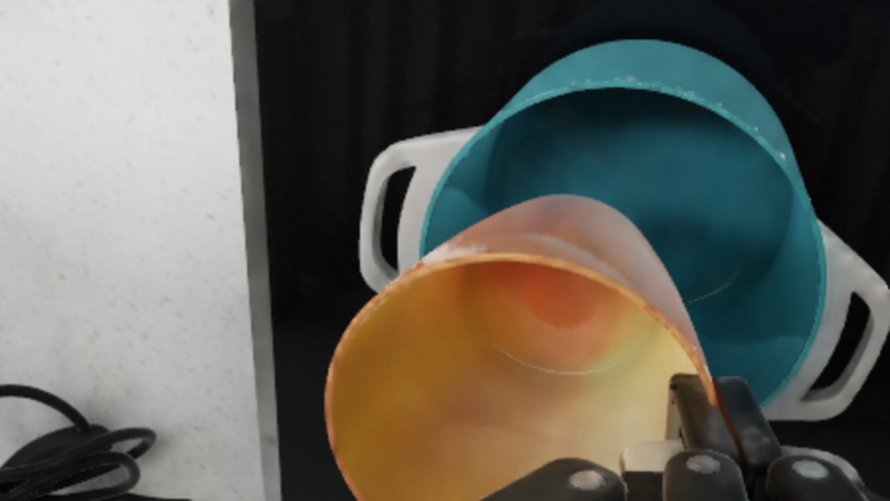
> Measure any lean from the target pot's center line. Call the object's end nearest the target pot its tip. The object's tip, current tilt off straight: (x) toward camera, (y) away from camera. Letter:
y
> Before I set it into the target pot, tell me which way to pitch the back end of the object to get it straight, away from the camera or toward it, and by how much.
Away from the camera by 2°
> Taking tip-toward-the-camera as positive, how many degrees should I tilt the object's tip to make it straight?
2 degrees
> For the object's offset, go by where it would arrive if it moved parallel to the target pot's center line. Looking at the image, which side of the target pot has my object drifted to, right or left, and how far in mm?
Left, 13.5 mm
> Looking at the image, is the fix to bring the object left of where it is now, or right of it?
The fix is to bring it right.
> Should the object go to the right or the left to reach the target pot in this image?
The right
